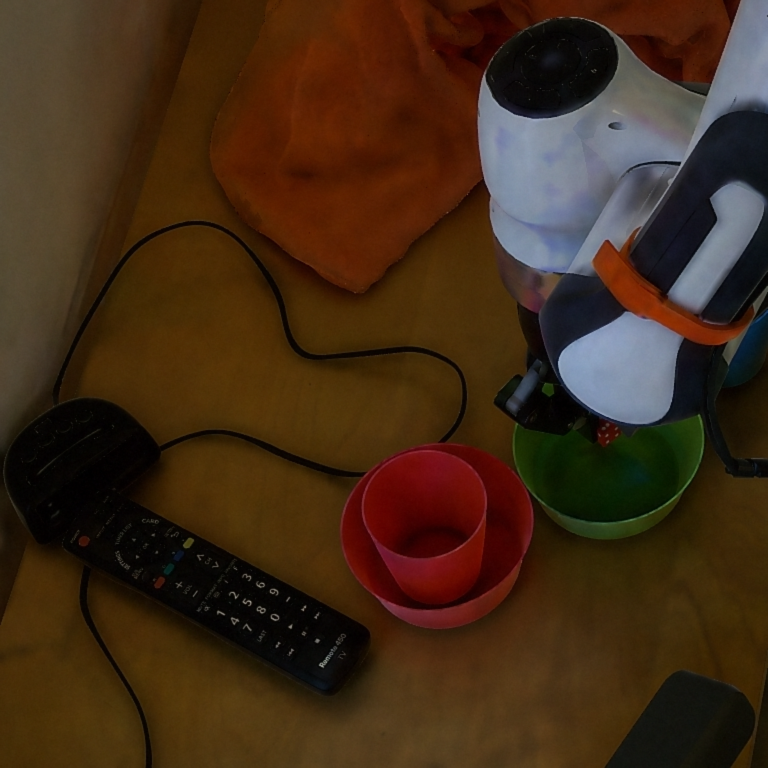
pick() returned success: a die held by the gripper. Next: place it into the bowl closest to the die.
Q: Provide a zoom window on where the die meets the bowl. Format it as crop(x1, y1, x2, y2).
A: crop(398, 220, 768, 590)
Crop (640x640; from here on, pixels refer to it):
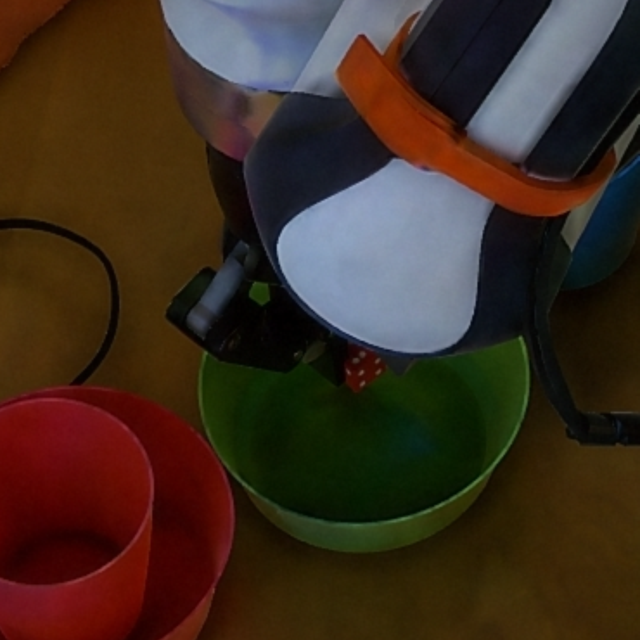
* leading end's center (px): (359, 369)
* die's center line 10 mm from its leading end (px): (357, 355)
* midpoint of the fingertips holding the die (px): (342, 351)
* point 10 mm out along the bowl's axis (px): (361, 367)
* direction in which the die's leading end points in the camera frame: [0.14, 0.52, 0.84]
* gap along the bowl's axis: 6.8 mm
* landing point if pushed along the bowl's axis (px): (361, 379)
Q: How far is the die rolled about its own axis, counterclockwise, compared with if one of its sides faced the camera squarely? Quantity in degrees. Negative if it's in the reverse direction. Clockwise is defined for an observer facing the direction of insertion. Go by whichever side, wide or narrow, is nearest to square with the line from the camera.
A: 32
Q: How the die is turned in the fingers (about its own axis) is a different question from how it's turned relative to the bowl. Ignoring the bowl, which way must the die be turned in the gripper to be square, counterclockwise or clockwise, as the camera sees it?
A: It must be turned counterclockwise in the gripper.
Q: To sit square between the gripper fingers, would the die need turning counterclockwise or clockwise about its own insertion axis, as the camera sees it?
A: Counterclockwise
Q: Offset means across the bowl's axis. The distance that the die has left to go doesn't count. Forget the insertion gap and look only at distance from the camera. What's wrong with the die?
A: Too far from the camera.
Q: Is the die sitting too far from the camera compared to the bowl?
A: Yes
